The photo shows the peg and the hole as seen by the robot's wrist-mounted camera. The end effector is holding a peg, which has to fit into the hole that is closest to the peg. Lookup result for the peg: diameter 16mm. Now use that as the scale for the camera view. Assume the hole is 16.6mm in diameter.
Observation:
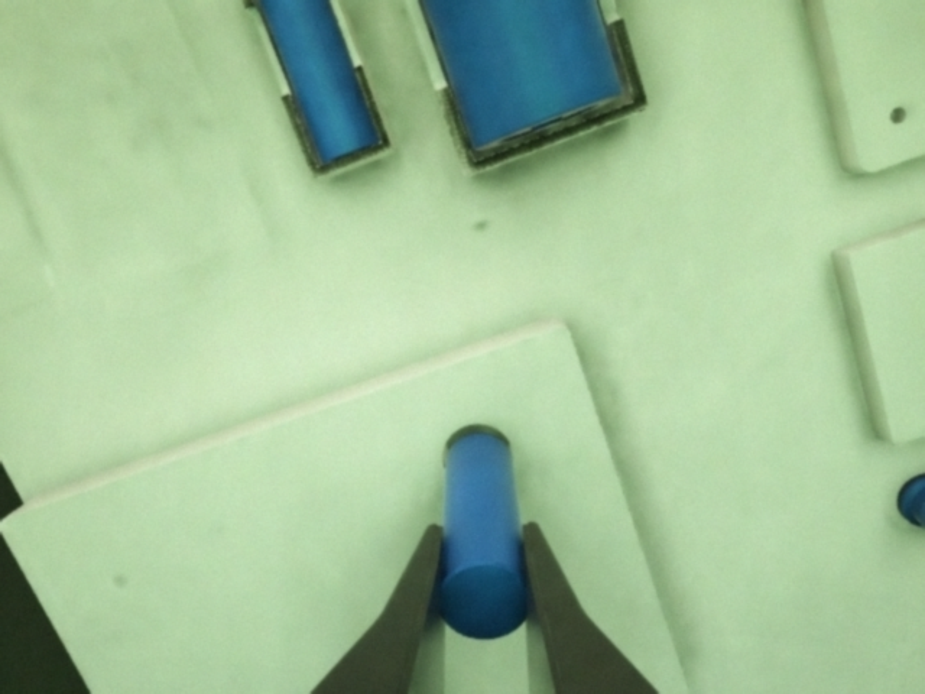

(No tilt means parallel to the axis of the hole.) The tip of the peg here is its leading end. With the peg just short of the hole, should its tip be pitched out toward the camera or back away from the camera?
Back away from the camera

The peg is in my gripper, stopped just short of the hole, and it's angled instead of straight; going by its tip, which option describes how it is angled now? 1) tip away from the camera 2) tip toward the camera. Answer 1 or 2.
2

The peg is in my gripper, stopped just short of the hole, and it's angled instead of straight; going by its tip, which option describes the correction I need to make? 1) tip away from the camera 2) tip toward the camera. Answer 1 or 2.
1
